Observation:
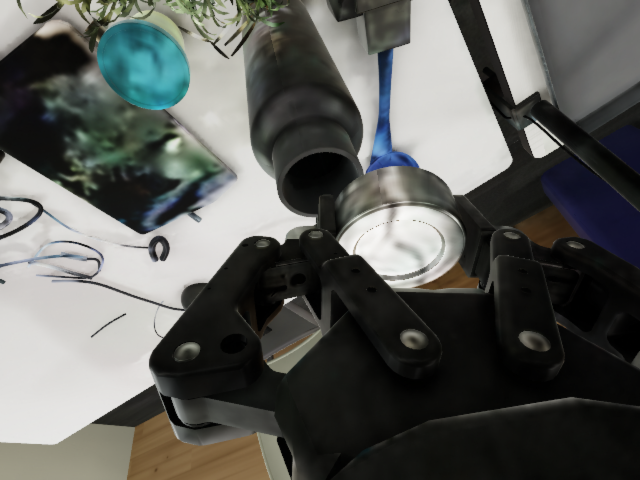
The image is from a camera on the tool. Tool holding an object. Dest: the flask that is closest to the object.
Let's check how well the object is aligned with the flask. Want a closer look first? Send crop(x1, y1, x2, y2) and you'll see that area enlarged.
crop(250, 0, 580, 330)
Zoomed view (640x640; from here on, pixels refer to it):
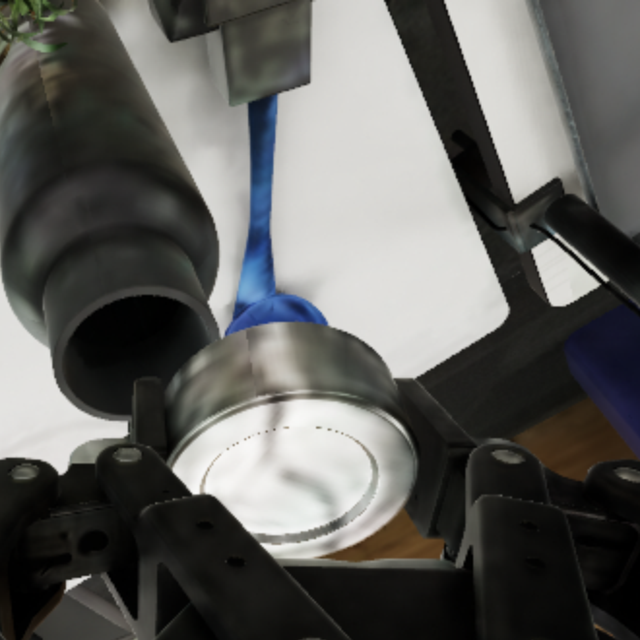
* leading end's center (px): (274, 418)
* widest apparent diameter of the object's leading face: 239 px
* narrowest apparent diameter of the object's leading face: 171 px
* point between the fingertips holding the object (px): (266, 407)
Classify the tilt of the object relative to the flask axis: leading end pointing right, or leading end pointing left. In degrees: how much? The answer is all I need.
right, 10°
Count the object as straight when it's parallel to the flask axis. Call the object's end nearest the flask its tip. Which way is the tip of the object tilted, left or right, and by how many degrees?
Right, 10 degrees
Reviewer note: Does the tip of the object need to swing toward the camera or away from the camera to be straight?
The tip needs to swing 5° toward the camera.
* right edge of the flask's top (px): (219, 327)
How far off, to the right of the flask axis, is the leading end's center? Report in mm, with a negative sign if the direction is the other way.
27.6
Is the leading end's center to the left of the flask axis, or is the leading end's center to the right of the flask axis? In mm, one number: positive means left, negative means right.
-27.6
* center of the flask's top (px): (138, 360)
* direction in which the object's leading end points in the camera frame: [0.01, -0.73, 0.69]
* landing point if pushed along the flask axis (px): (232, 327)
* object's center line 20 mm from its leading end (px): (286, 479)
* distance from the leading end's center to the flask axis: 27.6 mm
